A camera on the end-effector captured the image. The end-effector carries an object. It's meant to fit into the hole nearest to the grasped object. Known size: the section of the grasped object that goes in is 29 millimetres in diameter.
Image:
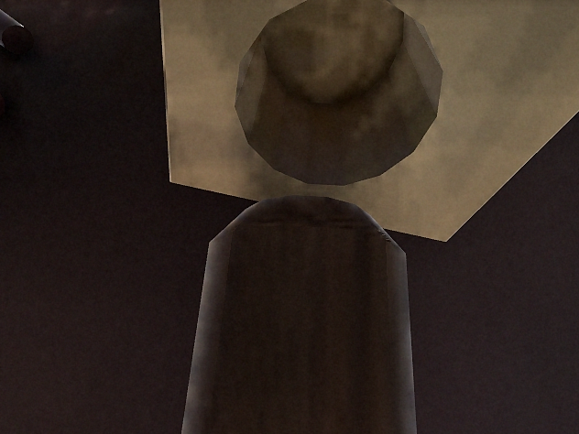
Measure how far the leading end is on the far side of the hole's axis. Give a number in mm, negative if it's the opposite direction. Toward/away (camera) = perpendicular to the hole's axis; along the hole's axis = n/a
10.8
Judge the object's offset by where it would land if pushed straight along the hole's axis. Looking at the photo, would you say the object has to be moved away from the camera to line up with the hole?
No
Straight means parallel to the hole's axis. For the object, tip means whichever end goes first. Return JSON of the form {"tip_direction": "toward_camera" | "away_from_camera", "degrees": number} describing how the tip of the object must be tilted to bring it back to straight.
{"tip_direction": "away_from_camera", "degrees": 21}
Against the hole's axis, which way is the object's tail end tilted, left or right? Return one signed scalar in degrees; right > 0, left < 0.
-1
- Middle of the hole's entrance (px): (334,111)
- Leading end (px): (306,222)
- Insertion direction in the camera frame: [0.06, -0.74, 0.66]
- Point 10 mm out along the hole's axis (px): (336,148)
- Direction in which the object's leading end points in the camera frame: [0.06, -0.93, 0.36]
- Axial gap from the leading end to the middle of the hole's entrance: 14.4 mm
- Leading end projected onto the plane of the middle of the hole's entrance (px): (309,164)
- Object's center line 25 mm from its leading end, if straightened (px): (299,398)
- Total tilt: 21°
